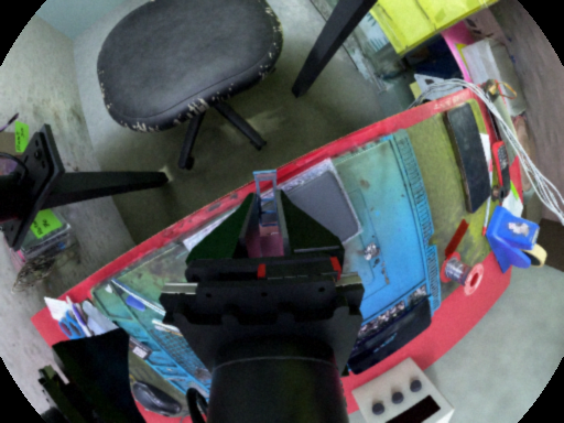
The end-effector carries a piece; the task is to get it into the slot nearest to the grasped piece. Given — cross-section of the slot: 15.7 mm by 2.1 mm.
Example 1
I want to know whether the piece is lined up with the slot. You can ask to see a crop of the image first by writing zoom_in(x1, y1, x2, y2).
zoom_in(200, 150, 320, 270)
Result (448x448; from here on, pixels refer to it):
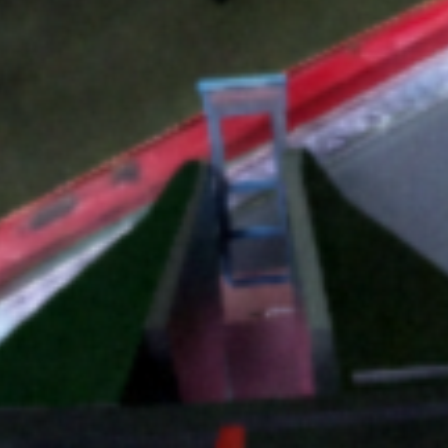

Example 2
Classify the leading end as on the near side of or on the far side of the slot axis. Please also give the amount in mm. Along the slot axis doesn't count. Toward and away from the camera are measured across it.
Unclear from this view: probably between 6.0 mm to the near side and 7.0 mm to the far side. I'd look again from closer, or from another side.

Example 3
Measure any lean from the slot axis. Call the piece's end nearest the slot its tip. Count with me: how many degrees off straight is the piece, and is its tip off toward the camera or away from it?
9 degrees, away from the camera.

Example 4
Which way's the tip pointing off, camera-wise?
Away from the camera.

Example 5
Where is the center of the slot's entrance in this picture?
[292, 309]

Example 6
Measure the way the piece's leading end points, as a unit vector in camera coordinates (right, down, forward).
[0.07, 0.94, 0.33]

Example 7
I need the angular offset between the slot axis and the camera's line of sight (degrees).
74°

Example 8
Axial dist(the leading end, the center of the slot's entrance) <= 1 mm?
No

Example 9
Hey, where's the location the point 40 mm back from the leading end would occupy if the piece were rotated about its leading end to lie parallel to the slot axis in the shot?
[243, 86]

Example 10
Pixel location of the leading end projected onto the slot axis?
[290, 285]

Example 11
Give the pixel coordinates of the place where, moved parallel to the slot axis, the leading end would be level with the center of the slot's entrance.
[263, 308]

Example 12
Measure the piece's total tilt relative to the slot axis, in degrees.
9°
